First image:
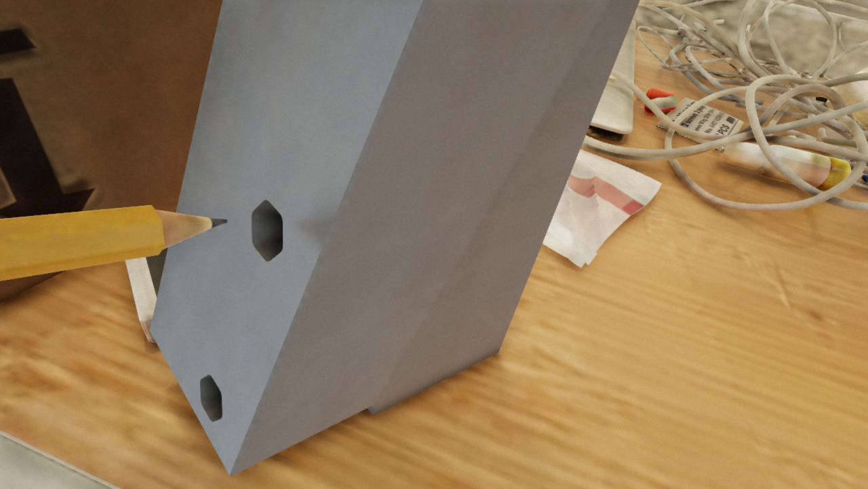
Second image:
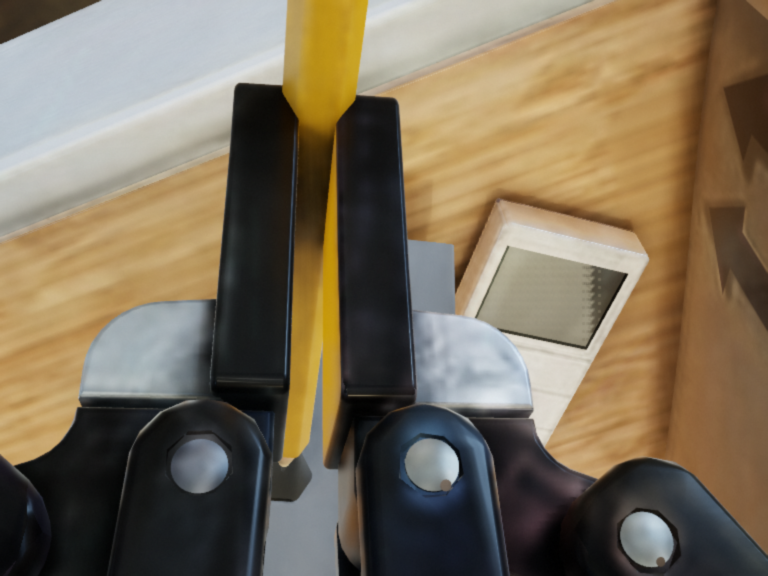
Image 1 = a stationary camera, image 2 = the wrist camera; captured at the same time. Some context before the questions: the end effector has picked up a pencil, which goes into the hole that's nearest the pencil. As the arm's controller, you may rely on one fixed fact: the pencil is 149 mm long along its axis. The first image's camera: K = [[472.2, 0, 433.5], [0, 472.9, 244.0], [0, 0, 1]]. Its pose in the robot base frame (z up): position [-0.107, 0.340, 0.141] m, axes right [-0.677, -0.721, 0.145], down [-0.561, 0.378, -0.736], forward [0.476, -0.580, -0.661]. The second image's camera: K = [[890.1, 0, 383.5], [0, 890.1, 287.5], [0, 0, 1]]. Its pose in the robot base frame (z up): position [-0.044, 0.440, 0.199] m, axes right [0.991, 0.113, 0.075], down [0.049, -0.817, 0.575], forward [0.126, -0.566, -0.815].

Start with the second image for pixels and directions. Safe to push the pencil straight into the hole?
No. Swing the pencil's back end 4 degrees toward the camera, pivoting on its leading end. Shift the pencil 2.9 mm away from the camera. Then push it straight in.

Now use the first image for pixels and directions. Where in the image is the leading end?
[227, 220]

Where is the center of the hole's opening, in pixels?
[266, 231]

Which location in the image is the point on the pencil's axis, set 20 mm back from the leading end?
[93, 237]

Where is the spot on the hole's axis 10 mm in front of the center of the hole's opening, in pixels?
[216, 235]

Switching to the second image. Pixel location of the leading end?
[283, 470]

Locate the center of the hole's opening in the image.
[281, 474]

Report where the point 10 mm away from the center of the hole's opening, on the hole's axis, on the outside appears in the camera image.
[283, 452]

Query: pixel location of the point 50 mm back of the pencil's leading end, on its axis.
[299, 305]

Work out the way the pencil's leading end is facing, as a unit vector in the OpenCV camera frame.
[-0.13, 0.63, 0.77]

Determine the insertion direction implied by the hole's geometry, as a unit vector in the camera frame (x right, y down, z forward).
[-0.13, 0.57, 0.81]

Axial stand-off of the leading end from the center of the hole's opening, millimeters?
8.6 mm

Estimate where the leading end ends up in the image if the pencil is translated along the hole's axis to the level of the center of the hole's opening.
[281, 488]

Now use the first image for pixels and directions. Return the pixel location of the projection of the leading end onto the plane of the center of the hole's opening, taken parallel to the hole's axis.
[270, 218]
